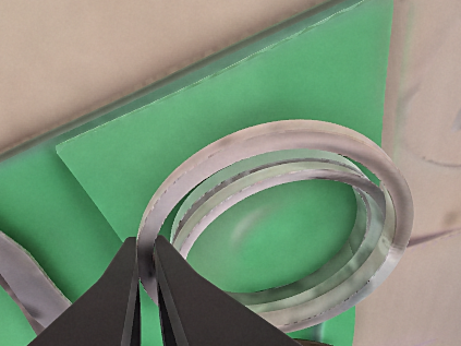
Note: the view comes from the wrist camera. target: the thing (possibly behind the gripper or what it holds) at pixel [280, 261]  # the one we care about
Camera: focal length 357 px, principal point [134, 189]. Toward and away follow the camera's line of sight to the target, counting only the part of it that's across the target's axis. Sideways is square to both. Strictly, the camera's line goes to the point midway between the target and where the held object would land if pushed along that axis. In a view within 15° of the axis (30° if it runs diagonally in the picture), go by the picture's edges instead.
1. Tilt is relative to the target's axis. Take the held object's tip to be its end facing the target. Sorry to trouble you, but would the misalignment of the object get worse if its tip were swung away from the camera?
Yes

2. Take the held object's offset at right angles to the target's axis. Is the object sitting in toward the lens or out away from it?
in

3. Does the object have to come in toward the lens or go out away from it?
out

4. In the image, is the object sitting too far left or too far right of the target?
Left

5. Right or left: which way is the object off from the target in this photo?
It's off to the left.
